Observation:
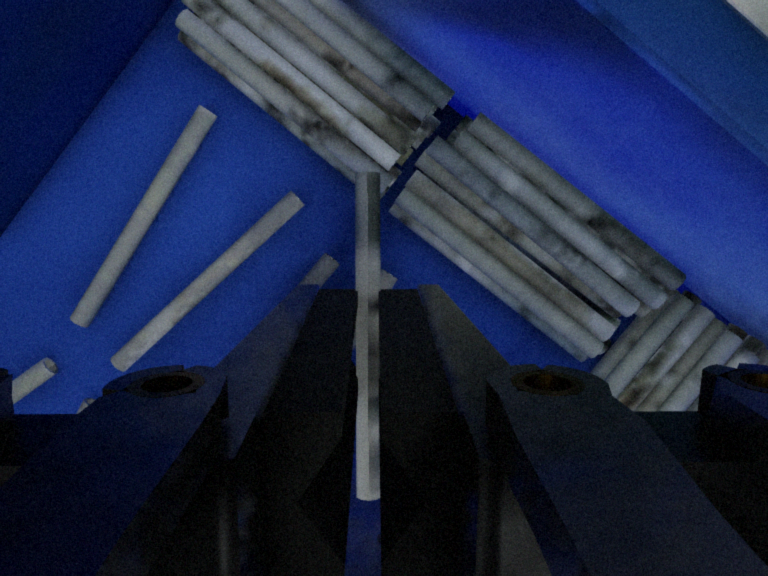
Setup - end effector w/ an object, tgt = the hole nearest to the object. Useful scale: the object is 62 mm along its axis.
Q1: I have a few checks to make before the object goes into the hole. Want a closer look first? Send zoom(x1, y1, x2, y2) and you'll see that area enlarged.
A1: zoom(240, 276, 540, 576)
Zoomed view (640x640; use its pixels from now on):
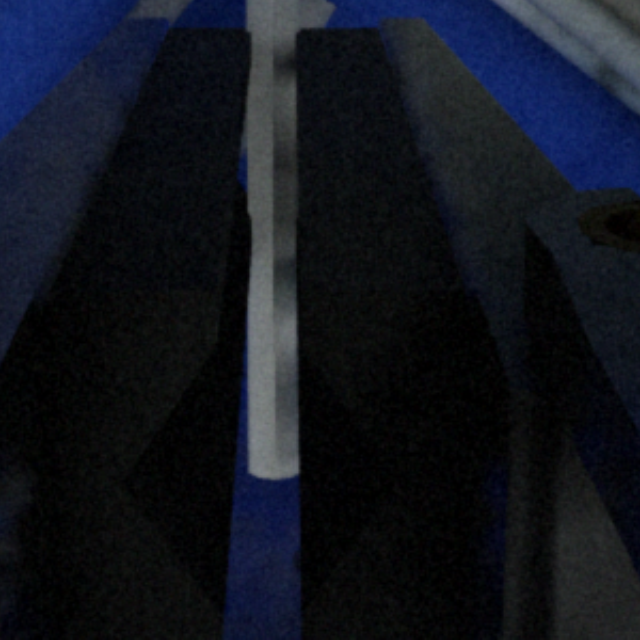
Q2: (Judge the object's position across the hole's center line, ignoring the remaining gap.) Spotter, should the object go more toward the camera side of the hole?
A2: Yes
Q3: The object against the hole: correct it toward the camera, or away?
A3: toward the camera
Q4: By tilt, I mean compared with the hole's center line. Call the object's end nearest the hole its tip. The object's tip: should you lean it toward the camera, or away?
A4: away
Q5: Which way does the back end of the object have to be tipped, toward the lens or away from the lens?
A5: Toward the lens
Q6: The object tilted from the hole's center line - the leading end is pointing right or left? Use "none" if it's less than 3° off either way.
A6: none
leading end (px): (275, 469)
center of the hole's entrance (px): (333, 558)
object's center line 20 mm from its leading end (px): (273, 249)
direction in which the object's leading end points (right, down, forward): [0.01, 1.00, 0.03]
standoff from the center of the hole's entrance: 6.4 mm
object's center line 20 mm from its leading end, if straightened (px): (267, 252)
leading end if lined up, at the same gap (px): (331, 488)
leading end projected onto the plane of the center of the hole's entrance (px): (277, 537)
